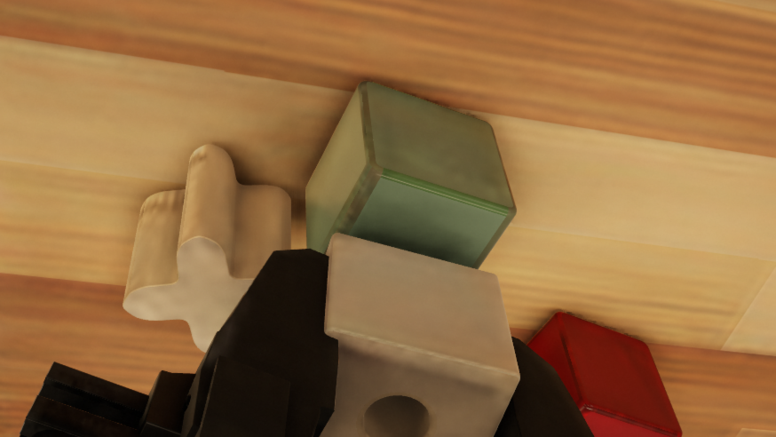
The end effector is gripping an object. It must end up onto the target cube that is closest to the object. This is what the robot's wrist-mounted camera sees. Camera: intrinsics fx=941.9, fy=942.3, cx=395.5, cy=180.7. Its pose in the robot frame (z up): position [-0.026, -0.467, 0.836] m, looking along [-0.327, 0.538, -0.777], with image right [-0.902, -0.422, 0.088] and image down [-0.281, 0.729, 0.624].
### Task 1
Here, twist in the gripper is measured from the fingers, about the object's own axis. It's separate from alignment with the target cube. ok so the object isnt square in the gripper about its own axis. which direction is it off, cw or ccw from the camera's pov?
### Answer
ccw
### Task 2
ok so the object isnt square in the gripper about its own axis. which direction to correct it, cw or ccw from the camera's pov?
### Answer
cw
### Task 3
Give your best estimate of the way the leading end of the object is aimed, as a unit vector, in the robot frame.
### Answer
[-0.15, 0.16, -0.98]
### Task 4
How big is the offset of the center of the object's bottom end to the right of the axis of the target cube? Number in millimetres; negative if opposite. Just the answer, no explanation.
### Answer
-5.1
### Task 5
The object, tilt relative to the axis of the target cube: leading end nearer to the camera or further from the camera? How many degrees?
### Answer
further, 12°
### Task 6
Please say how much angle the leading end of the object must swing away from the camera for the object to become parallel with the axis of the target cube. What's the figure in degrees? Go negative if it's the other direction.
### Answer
-12
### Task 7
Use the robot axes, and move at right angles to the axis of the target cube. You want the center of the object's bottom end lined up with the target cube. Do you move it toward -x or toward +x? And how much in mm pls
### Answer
-x, 0.4 mm
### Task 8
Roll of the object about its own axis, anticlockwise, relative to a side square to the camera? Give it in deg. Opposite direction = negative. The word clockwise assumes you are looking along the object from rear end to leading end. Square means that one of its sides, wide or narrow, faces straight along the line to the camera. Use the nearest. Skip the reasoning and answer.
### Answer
-19
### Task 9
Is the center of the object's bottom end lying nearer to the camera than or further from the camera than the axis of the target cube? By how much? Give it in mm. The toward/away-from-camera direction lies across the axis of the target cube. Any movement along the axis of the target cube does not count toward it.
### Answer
further, 7.8 mm
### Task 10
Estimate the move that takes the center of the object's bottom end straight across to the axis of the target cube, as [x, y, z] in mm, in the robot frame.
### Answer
[-0.4, -9.3, 0.0]
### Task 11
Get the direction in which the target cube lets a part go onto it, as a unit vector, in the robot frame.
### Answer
[0.00, 0.00, -1.00]
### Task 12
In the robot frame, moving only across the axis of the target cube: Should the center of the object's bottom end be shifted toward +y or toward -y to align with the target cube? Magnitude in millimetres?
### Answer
-y, 9.3 mm
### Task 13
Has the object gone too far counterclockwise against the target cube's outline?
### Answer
Yes
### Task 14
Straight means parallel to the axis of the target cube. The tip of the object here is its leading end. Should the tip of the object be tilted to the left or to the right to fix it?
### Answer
The tip should be tilted to the left.
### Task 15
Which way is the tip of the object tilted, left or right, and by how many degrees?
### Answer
Right, 3 degrees
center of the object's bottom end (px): (392, 318)
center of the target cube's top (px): (411, 250)
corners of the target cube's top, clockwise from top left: (371, 167), (520, 214), (445, 322), (306, 285)
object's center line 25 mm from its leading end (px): (394, 411)
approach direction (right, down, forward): [-0.09, -0.62, 0.78]
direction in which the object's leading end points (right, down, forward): [-0.02, -0.45, 0.89]
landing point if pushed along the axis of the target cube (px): (388, 284)
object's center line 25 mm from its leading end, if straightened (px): (405, 434)
